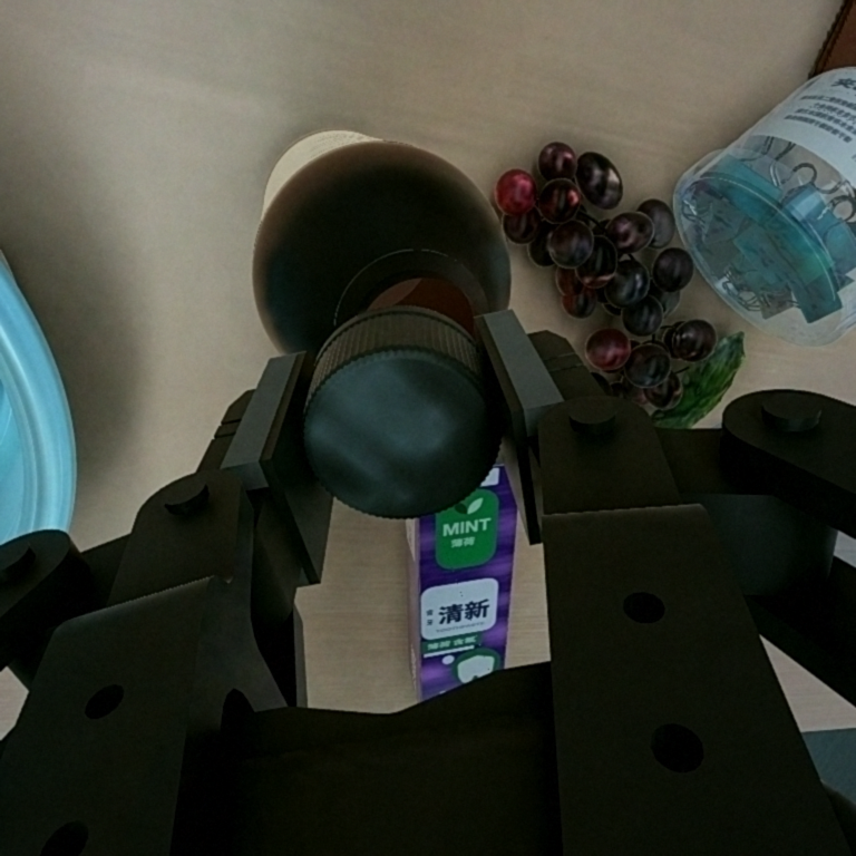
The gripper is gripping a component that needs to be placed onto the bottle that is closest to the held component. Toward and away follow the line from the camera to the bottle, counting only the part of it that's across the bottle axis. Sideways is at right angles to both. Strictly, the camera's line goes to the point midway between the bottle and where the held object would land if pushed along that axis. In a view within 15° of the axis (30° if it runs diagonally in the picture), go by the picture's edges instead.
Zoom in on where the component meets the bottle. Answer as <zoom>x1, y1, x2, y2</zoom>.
<zoom>170, 180, 580, 590</zoom>
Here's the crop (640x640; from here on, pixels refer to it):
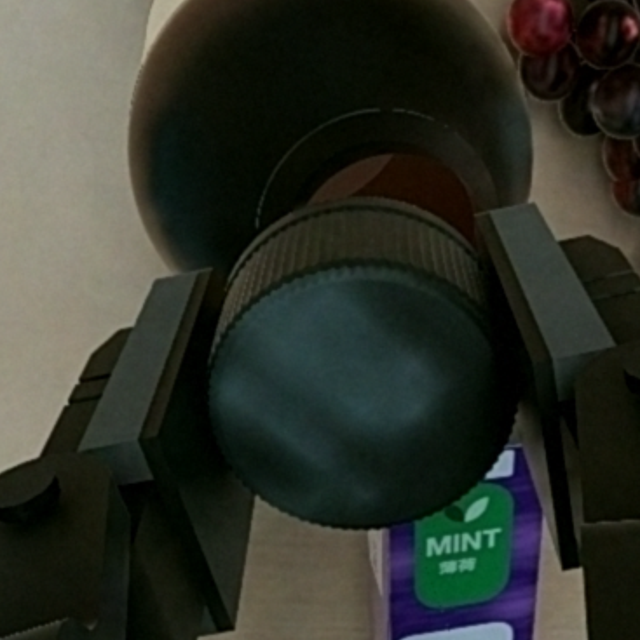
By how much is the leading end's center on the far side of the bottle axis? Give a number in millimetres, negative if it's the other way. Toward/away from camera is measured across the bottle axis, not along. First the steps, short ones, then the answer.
Leading end at (361, 330), bottle at (381, 236)
Gap along the axis ≈ 20.7 mm
Pushed straight on, it lands at (332, 265)
Its miss has a component of 2.3 px to the far side
Scale that way ≈ 7.23 px/mm
Offset = 2.3 / 7.23 = 0.3 mm
Answer: +0.3
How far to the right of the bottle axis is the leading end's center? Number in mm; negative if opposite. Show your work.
Leading end at (361, 330), bottle at (381, 236)
Gap along the axis ≈ 20.7 mm
Pushed straight on, it lands at (332, 265)
Its miss has a component of 56.9 px left
Scale that way ≈ 7.73 px/mm
Offset = 56.9 / 7.73 = 7.4 mm
Answer: -7.4
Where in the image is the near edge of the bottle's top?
(325, 124)
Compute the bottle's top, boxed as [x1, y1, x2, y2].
[256, 111, 500, 346]
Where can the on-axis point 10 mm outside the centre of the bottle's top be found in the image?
(398, 263)
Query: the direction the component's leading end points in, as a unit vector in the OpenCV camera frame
[-0.05, -0.49, 0.87]
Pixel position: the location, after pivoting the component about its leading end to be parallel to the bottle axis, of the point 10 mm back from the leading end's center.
(379, 371)
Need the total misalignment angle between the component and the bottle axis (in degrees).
10
